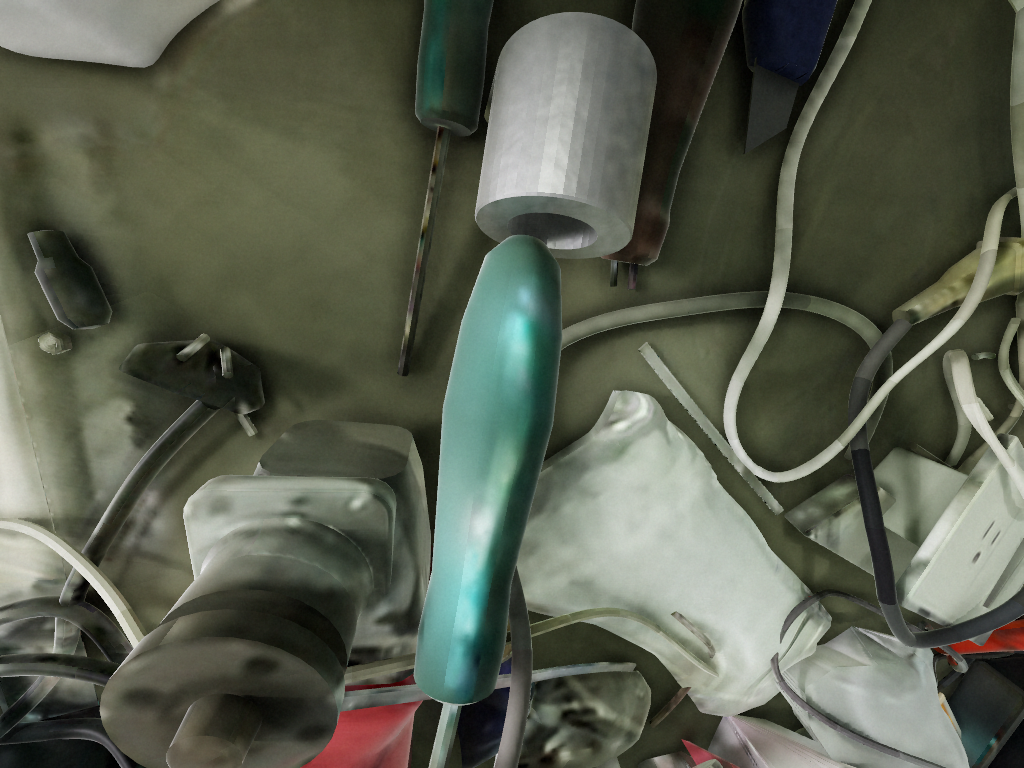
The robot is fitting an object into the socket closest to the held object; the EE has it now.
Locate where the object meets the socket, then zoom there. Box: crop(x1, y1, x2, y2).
crop(310, 160, 720, 570)
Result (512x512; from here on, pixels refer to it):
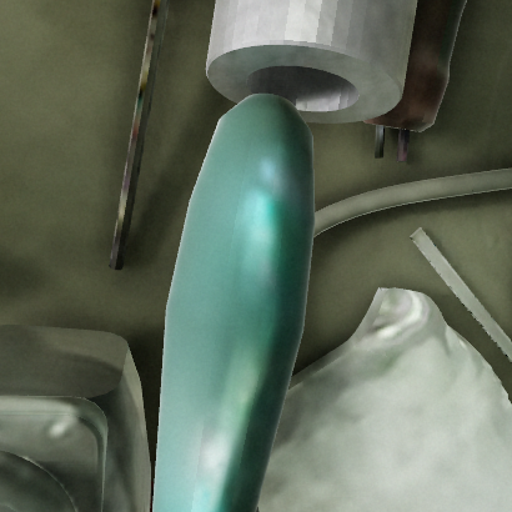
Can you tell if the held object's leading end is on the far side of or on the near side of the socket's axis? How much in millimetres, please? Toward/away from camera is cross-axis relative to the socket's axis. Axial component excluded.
6 mm to the far side
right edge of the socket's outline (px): [358, 99]
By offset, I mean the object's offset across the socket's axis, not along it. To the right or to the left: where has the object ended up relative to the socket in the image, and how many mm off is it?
To the left, 6 mm
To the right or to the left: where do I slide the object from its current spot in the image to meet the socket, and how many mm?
To the right, 6 mm
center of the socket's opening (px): [301, 91]
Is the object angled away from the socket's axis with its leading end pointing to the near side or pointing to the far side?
far side
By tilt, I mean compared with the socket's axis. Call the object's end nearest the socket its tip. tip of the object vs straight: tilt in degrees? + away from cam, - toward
+10°
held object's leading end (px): [272, 102]
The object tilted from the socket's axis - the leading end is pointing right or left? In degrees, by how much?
1° right
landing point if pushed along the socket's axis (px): [273, 96]
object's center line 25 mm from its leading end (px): [253, 208]
